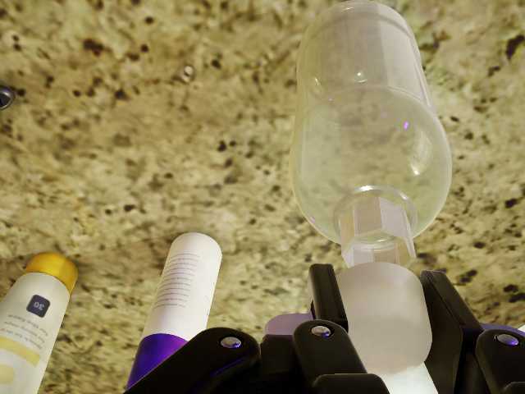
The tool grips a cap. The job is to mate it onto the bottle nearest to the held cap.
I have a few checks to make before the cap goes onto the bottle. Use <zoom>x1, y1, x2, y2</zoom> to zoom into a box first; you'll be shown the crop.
<zoom>270, 140, 480, 350</zoom>
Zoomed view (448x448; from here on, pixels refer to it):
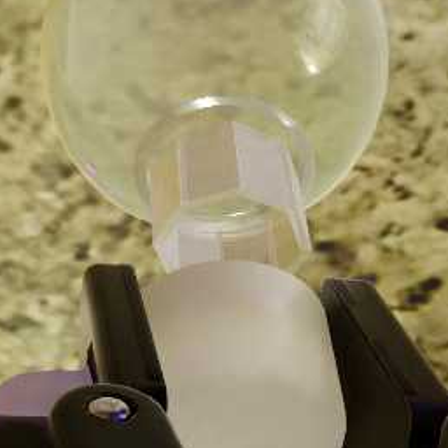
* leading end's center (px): (222, 333)
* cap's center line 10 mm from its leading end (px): (229, 391)
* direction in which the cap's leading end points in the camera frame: [0.05, -0.61, 0.79]
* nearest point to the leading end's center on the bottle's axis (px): (242, 332)
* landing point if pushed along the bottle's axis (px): (213, 249)
